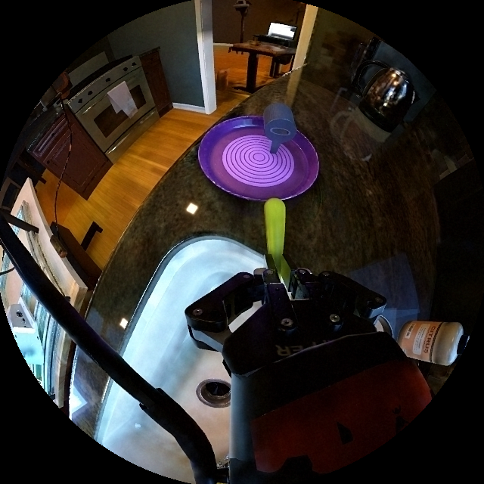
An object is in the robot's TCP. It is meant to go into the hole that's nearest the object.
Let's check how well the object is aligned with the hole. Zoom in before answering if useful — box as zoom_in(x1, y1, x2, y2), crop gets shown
zoom_in(170, 100, 400, 330)
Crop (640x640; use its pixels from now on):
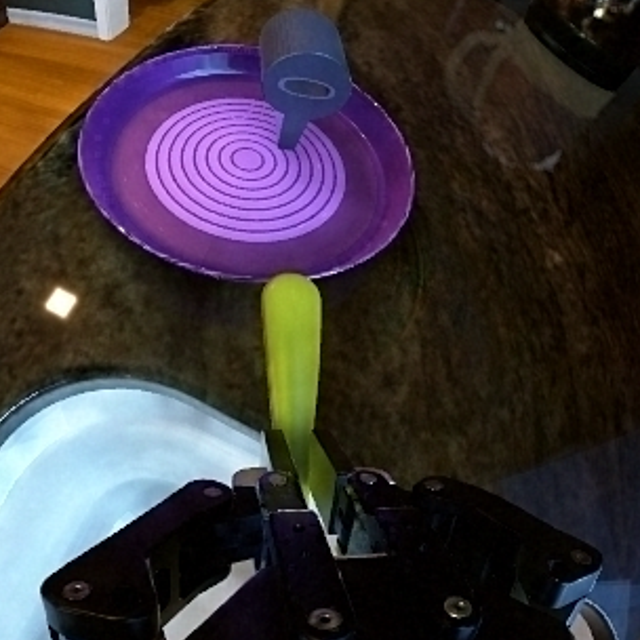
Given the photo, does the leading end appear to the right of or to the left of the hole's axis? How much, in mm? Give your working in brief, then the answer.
Leading end at (290, 273), hole at (307, 88)
Gap along the axis ≈ 113.1 mm
Pushed straight in, it lands at (280, 89)
Its miss has a component of 26.6 px left
Scale that way ≈ 1.95 px/mm
Offset = 26.6 / 1.95 = 13.6 mm
So: 13.6 mm left
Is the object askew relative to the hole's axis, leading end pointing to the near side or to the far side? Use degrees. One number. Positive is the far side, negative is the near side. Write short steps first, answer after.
If it were straight, the object would be seen about 60° from end-on
It's seen about 74° from end-on
Its rear end leans 74 - 60 = 14° to the far side, so its leading end points to the near side
So: -14
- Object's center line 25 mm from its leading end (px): (291, 337)
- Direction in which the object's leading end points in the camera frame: [0.01, -1.00, 0.03]
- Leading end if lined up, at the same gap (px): (326, 272)
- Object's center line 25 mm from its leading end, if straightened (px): (291, 332)
